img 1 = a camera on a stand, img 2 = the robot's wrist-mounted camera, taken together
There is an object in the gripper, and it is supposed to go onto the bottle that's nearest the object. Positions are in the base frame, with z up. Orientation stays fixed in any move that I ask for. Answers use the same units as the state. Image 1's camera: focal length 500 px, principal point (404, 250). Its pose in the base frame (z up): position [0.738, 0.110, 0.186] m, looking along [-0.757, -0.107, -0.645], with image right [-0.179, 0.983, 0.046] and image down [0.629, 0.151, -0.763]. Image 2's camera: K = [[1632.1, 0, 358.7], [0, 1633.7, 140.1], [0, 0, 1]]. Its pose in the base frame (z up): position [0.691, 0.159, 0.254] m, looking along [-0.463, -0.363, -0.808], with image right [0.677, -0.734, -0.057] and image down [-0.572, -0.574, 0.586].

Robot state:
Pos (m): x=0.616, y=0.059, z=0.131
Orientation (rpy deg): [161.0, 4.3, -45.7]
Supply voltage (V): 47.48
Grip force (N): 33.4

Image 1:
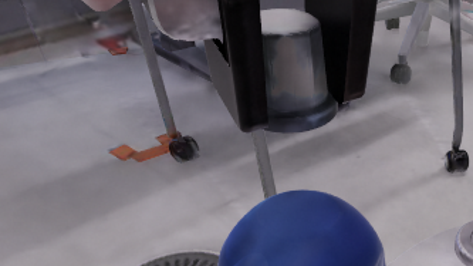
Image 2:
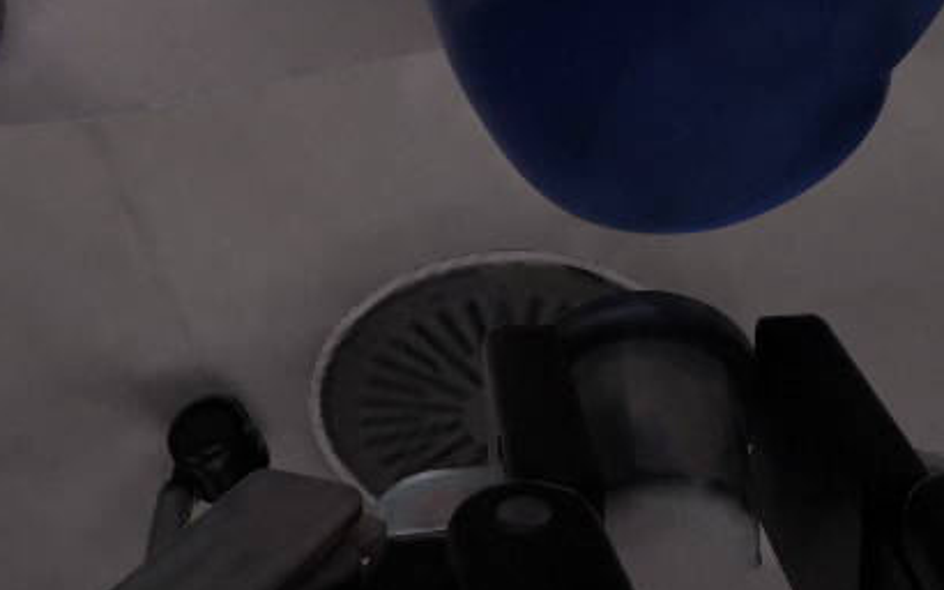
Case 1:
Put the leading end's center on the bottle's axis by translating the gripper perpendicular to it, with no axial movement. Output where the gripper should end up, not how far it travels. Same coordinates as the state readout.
x=0.632, y=0.064, z=0.131
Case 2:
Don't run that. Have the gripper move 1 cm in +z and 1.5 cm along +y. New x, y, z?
x=0.616, y=0.074, z=0.141
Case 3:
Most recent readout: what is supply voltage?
47.48 V
